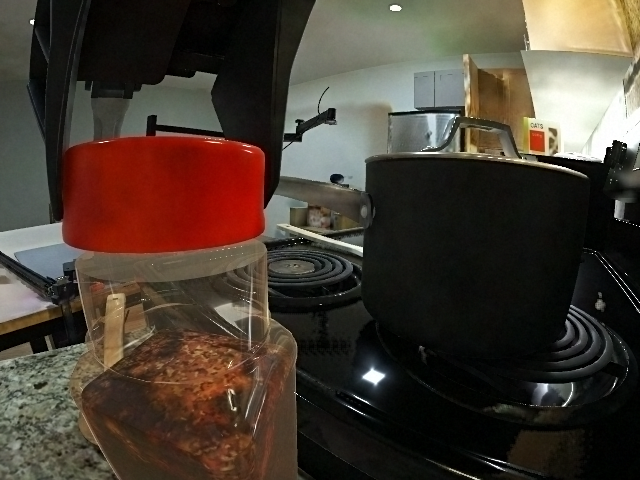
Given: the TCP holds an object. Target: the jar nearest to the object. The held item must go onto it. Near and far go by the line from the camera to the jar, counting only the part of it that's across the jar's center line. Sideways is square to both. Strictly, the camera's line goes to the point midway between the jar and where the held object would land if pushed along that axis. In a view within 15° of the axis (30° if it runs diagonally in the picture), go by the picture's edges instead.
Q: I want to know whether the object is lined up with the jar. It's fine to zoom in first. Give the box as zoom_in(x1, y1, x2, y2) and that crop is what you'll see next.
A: zoom_in(0, 10, 380, 390)
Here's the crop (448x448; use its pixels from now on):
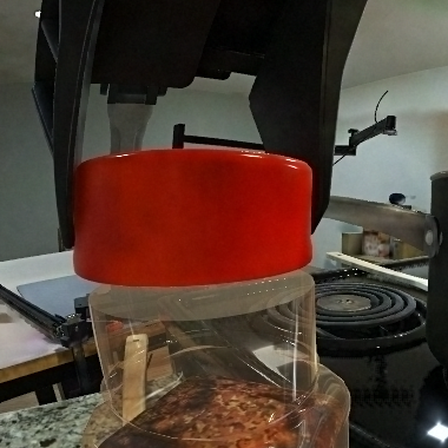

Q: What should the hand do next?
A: Shift the object 1 mm to the right and 7 mm nearer to the camera. Then guide it straight on.
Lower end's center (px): (193, 258)
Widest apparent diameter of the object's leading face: 238 px
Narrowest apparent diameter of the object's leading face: 43 px
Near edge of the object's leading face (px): (193, 287)
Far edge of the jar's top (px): (198, 261)
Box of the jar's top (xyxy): [87, 261, 314, 319]
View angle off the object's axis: 81 degrees
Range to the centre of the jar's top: 8.2 cm
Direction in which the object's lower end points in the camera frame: [-0.05, 0.98, 0.19]
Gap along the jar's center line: 4 mm
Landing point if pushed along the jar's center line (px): (194, 275)
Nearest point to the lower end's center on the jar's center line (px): (199, 263)
